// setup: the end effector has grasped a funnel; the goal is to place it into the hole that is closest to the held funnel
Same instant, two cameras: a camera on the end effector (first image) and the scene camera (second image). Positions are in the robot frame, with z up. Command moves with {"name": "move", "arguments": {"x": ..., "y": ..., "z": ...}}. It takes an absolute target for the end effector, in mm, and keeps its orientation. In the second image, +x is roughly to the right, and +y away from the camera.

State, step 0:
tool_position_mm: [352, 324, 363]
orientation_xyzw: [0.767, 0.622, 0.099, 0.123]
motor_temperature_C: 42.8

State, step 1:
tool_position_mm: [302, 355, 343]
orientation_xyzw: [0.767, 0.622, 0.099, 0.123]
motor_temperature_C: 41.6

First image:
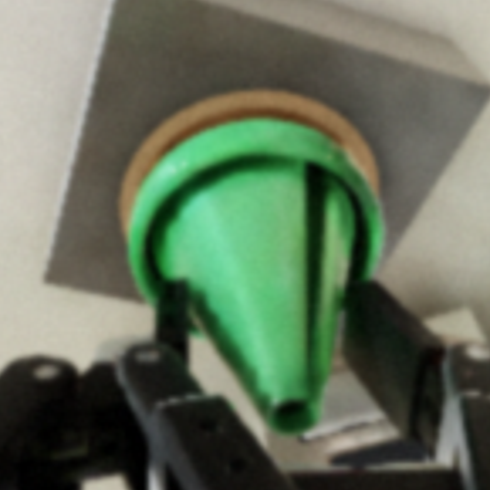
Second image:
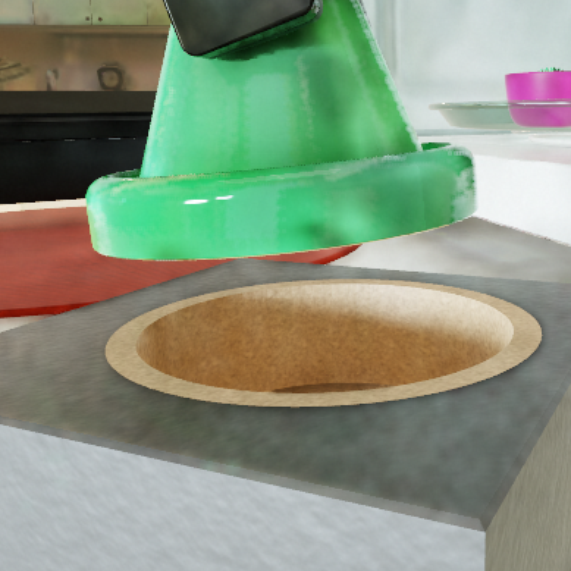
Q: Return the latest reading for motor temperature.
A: 41.6 C
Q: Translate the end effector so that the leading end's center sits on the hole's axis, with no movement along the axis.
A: {"name": "move", "arguments": {"x": 308, "y": 356, "z": 343}}
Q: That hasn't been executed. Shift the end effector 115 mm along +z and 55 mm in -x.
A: {"name": "move", "arguments": {"x": 247, "y": 355, "z": 458}}
